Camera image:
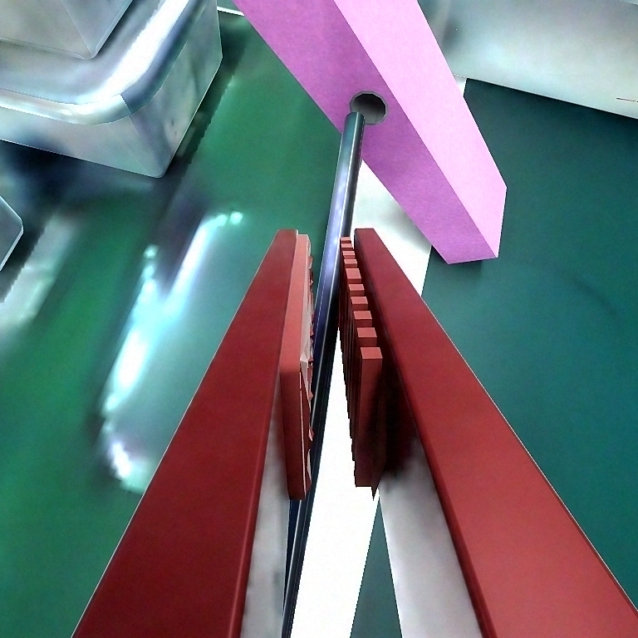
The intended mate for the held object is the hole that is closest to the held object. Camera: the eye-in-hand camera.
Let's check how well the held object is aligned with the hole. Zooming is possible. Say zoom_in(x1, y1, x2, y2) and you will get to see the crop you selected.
zoom_in(290, 70, 420, 200)
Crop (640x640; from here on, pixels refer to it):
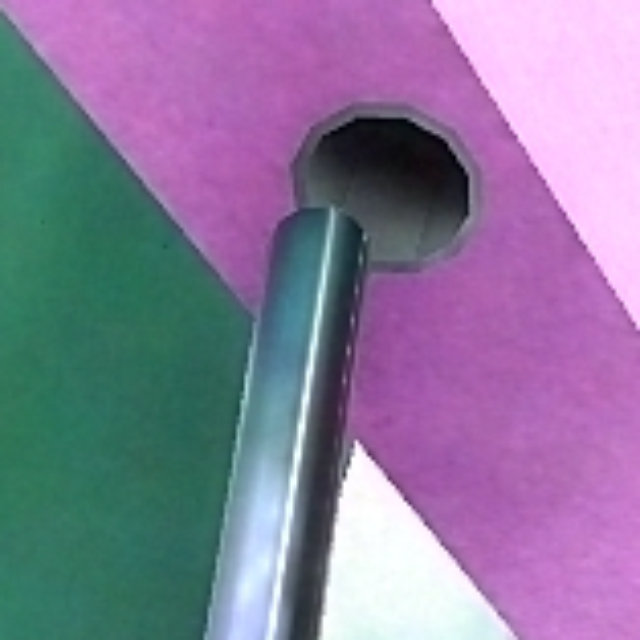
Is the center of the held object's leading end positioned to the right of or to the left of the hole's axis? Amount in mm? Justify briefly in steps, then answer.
Leading end at (321, 234), hole at (386, 192)
Gap along the axis ≈ 2.2 mm
Pushed straight in, it lands at (330, 204)
Its miss has a component of 50.3 px left
Scale that way ≈ 18.36 px/mm
Offset = 50.3 / 18.36 = 2.7 mm
So: Left, 2.7 mm
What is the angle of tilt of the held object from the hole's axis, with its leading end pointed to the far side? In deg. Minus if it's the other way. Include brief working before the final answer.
If it were straight, the held object would be seen about 43° from end-on
It's seen about 42° from end-on
Its rear end leans 43 - 42 = 1° to the near side, so its leading end points to the far side
So: +1
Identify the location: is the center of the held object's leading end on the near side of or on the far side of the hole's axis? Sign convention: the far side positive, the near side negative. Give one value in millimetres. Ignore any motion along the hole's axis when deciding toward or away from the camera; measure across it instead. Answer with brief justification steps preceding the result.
Leading end at (321, 234), hole at (386, 192)
Gap along the axis ≈ 2.2 mm
Pushed straight in, it lands at (330, 204)
Its miss has a component of 29.3 px to the far side
Scale that way ≈ 15.58 px/mm
Offset = 29.3 / 15.58 = 1.9 mm
So: +1.9
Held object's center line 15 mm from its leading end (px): (290, 453)
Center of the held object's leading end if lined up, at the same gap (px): (378, 221)
